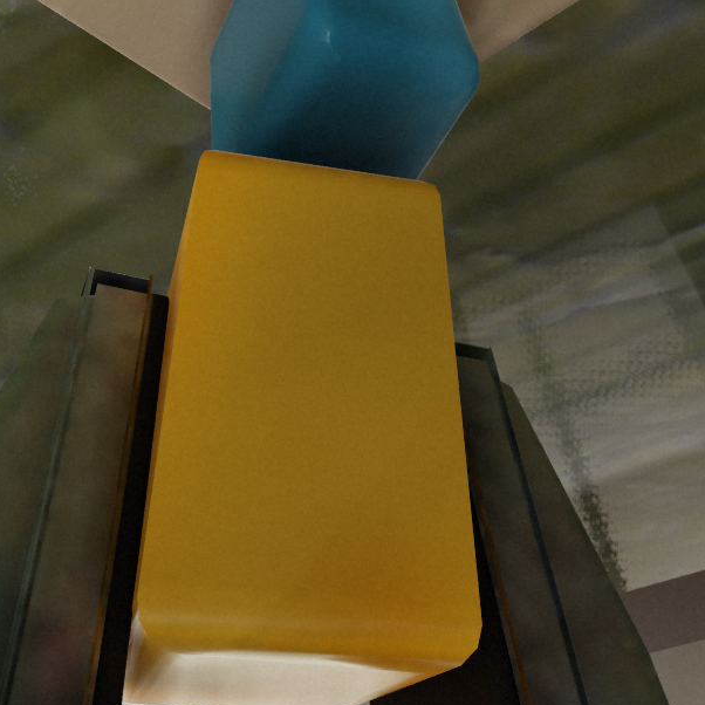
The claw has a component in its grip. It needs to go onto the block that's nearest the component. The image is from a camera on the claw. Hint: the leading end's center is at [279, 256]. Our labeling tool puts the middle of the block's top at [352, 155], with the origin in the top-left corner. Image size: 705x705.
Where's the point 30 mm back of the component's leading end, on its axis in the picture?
[256, 663]
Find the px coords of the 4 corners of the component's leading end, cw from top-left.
[192, 137], [436, 171], [342, 342], [162, 320]
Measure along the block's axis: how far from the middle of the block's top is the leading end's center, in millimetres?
10.9 mm
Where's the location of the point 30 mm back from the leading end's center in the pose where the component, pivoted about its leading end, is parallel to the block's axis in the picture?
[318, 655]
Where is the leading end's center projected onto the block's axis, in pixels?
[370, 247]
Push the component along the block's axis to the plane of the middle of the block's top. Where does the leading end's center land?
[270, 163]
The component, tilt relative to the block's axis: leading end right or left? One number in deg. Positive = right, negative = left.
8.2
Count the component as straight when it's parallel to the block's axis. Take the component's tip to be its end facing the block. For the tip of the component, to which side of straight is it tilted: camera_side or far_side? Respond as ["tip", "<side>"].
["tip", "camera_side"]
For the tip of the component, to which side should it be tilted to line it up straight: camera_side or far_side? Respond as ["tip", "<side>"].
["tip", "far_side"]
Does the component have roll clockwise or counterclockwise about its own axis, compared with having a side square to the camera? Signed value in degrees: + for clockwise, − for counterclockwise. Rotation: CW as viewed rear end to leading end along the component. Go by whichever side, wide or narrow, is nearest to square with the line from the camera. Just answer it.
8.3
